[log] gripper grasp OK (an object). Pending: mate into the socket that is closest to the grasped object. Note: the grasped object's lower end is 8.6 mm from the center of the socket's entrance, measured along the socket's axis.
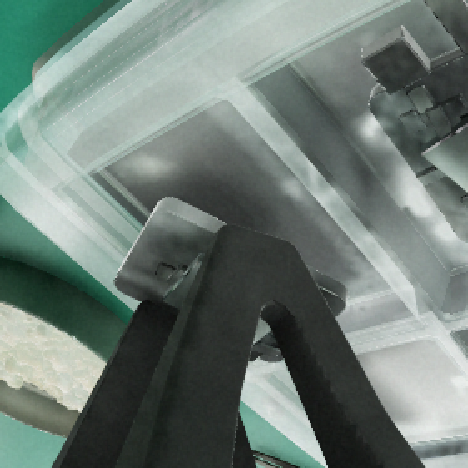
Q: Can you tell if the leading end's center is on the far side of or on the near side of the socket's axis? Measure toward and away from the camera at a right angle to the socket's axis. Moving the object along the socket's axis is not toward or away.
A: Near side
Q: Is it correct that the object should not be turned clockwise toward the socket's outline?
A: No
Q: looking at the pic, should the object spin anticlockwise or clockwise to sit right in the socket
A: clockwise
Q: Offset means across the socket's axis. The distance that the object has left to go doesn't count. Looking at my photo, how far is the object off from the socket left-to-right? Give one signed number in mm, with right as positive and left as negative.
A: -0.8 mm
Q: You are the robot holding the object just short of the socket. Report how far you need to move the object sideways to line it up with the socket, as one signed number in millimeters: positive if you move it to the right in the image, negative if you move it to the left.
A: +0.8 mm
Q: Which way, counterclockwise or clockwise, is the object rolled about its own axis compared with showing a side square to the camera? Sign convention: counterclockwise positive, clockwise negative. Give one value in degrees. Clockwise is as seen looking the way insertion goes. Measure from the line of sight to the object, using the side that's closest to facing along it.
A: -14.9
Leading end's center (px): (228, 282)
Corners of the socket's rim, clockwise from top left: (60, 188), (223, 93), (417, 325), (252, 362)
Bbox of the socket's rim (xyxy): [60, 93, 417, 362]
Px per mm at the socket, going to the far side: 3.1
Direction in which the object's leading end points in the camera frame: [0.26, -0.75, 0.60]
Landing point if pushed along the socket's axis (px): (240, 248)
